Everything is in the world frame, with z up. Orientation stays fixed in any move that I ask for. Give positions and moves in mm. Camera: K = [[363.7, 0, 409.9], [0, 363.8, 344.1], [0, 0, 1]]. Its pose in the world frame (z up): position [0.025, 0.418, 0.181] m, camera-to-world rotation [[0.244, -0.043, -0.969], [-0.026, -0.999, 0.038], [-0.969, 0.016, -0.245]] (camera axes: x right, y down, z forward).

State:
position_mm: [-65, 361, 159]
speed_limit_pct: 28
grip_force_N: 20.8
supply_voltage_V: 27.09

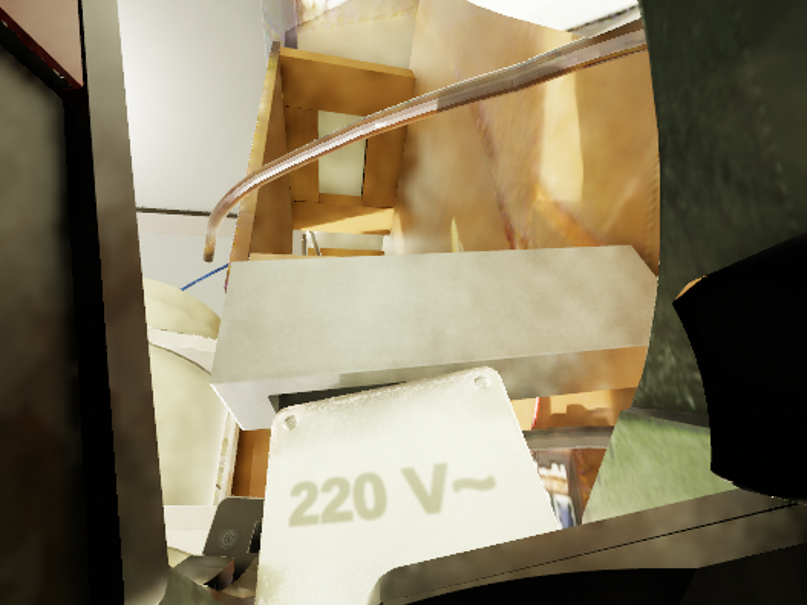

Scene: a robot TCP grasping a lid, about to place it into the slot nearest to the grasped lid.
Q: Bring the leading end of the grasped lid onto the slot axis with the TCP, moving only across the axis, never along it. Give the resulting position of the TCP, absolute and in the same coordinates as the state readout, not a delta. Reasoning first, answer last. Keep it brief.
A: Now at [-65, 361, 159]
Move by [-1, -1, -1]
x: -65 - 1 = -66
y: 361 - 1 = 360
z: 159 - 1 = 158
Final answer: [-66, 360, 158]
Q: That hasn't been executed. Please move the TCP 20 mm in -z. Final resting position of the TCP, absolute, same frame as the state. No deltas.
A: [-65, 361, 139]
